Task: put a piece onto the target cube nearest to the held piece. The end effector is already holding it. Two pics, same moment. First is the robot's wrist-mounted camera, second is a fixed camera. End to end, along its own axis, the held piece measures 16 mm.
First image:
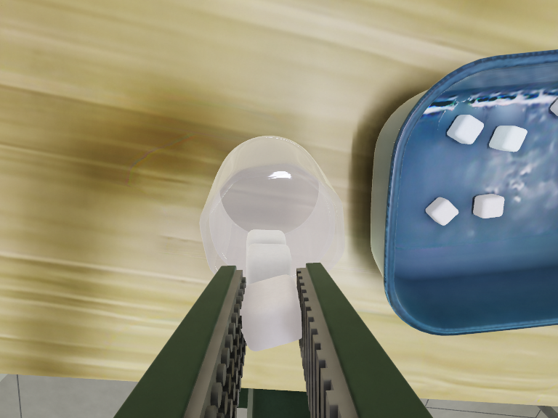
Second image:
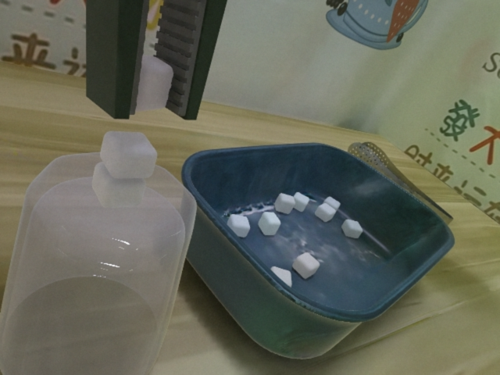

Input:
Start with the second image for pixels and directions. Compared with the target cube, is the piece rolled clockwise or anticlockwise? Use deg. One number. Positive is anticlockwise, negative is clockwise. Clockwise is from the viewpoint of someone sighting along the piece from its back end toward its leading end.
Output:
20.2

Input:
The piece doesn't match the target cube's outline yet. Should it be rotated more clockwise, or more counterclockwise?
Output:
It should be rotated more clockwise.

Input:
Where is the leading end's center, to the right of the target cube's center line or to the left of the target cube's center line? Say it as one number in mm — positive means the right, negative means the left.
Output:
0

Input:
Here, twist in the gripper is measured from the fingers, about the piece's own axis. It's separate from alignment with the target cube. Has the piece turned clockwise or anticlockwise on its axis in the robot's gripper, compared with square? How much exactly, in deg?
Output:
15.1° anticlockwise

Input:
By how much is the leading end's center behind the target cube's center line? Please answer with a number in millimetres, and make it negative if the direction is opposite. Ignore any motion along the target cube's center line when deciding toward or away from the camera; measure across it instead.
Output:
2

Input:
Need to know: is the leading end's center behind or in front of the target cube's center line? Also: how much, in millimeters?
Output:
2 mm behind
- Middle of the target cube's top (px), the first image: (268, 277)
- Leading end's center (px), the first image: (271, 293)
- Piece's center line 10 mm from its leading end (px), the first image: (271, 314)
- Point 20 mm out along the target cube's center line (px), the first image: (270, 314)
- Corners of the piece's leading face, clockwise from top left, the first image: (241, 283), (290, 269), (301, 303), (253, 316)
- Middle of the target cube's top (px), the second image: (132, 139)
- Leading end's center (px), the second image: (139, 104)
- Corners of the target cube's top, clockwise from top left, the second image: (105, 128), (143, 130), (158, 151), (119, 150)
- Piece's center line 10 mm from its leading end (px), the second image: (145, 78)
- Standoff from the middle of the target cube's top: 13 mm
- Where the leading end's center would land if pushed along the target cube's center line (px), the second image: (131, 136)
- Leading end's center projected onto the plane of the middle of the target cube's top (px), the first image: (270, 271)

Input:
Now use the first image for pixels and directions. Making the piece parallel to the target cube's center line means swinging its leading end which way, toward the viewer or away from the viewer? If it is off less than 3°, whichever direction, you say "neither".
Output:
neither
